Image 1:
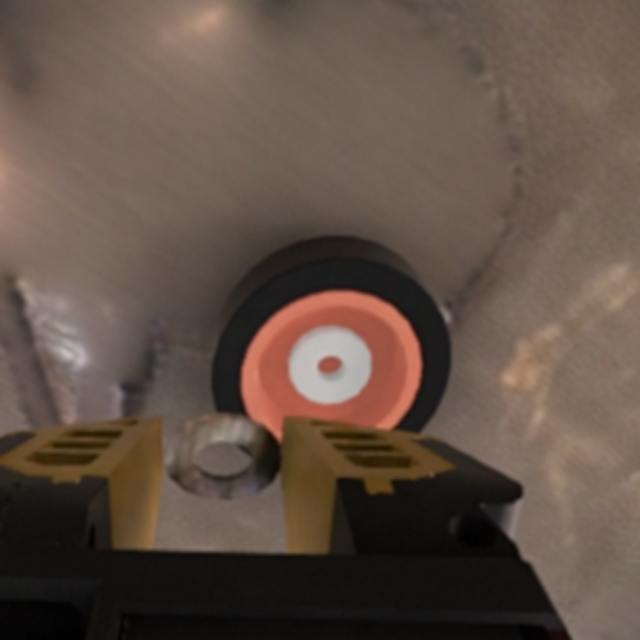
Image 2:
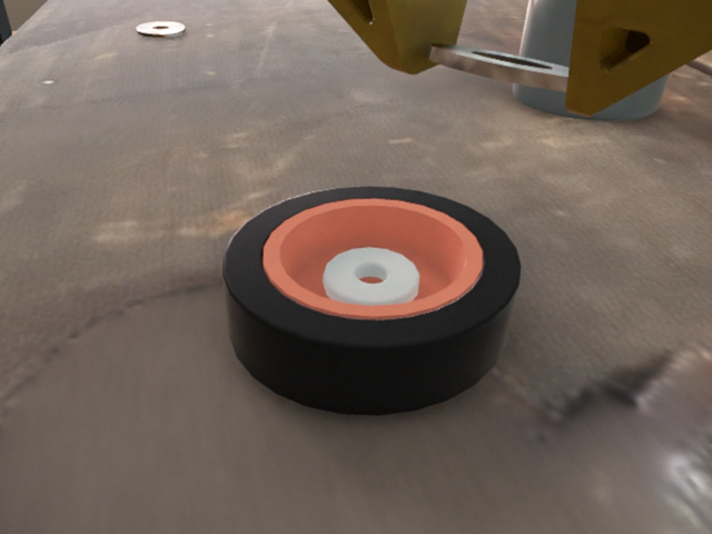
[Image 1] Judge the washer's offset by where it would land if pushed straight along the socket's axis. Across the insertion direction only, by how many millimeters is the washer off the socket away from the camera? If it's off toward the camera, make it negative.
-12.5 mm
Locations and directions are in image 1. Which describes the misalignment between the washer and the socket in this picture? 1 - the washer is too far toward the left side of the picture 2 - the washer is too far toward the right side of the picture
1
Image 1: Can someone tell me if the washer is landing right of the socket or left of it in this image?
It's landing left of it.
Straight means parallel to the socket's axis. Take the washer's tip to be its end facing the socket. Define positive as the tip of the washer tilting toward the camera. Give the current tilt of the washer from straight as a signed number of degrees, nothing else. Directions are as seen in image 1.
12
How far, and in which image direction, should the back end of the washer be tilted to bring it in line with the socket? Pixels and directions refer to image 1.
2° to the right
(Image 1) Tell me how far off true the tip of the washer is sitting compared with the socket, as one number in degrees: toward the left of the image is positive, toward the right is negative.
-2°
